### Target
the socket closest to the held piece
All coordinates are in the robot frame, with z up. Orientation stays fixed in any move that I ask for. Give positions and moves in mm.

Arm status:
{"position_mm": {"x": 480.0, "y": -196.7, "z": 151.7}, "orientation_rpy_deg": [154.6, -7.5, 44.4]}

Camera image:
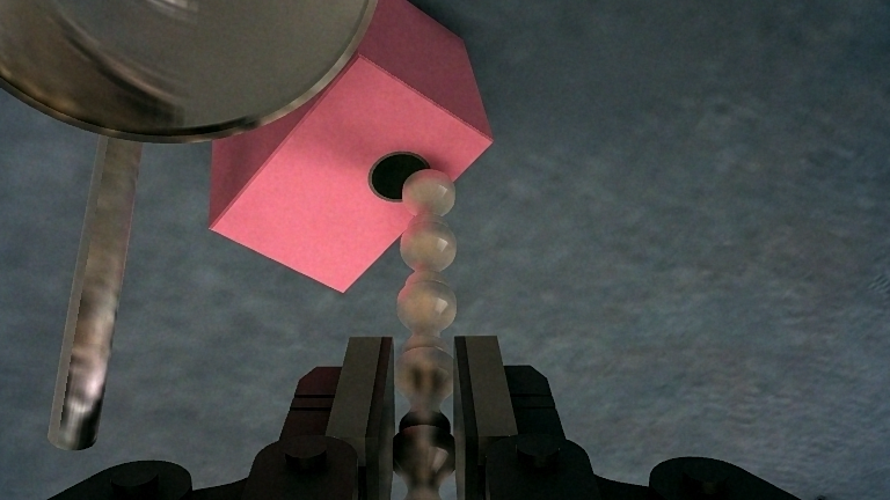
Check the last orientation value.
[154.6, -7.5, 44.4]
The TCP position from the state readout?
{"x": 480.0, "y": -196.7, "z": 151.7}
